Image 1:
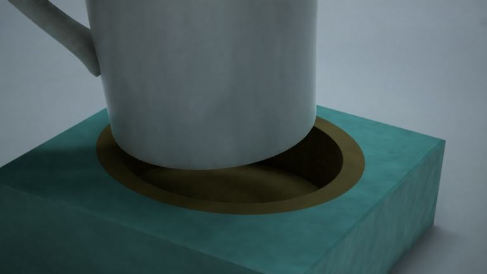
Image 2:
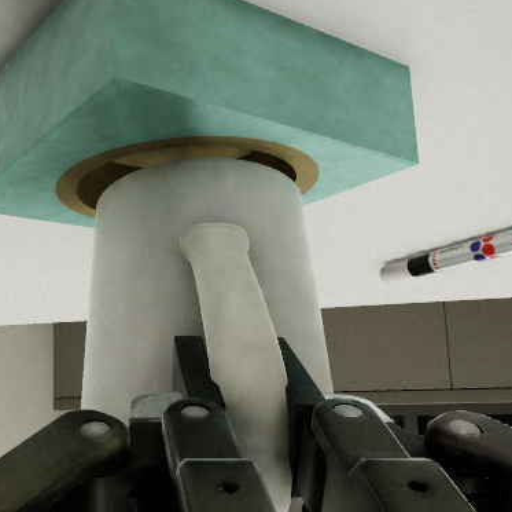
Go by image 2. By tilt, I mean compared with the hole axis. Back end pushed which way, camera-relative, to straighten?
Away from the camera.

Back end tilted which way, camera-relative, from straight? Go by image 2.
Toward the camera.

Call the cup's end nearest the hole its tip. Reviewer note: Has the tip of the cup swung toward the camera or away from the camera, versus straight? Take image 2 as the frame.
The tip has swung 8° away from the camera.

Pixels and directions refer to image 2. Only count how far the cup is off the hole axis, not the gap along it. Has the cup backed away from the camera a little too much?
No

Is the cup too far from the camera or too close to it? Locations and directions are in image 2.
Too close to the camera, by 6 mm.

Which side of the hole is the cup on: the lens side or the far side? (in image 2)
the lens side

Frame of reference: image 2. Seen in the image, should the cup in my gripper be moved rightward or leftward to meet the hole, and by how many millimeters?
Leftward, 4 mm

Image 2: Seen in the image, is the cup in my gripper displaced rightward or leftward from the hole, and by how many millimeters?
Rightward, 4 mm
